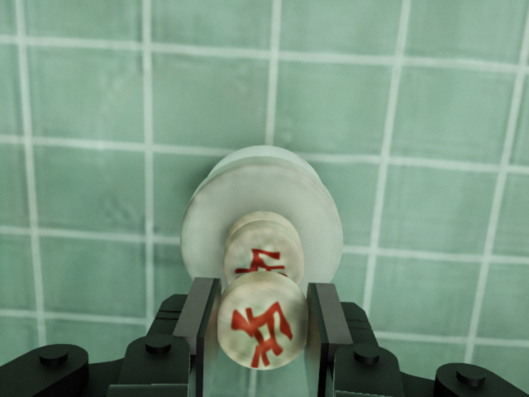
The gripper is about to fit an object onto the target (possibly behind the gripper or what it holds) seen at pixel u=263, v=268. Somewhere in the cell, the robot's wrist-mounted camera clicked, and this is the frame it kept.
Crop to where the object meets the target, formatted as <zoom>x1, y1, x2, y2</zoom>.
<zoom>170, 180, 380, 390</zoom>
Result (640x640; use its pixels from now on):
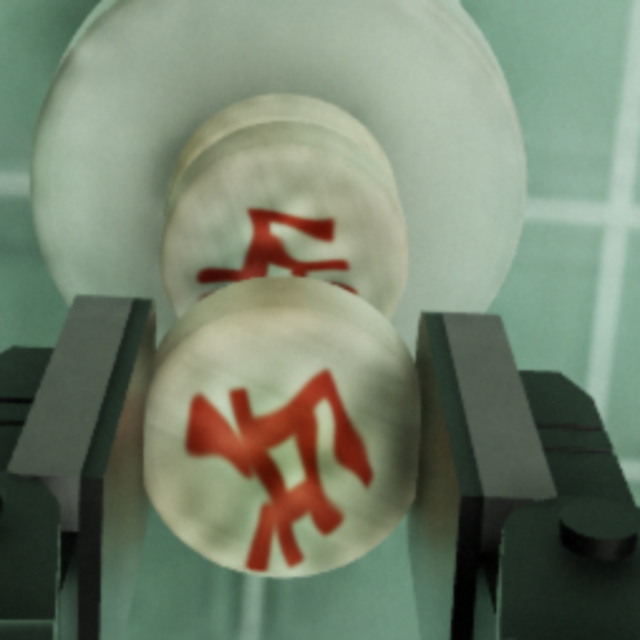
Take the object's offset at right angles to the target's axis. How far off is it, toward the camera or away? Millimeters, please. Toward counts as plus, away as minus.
-4.5 mm
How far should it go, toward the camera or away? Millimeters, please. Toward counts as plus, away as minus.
+4.5 mm
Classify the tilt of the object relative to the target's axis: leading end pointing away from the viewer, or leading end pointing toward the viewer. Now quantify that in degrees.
3° away
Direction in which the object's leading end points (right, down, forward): [0.01, -0.24, 0.97]
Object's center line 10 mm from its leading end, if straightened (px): (281, 457)
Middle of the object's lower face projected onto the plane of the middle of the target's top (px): (286, 309)
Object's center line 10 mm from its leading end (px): (281, 451)
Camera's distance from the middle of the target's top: 17.7 cm
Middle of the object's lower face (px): (283, 400)
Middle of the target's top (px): (283, 267)
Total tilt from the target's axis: 3°
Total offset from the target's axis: 4.5 mm
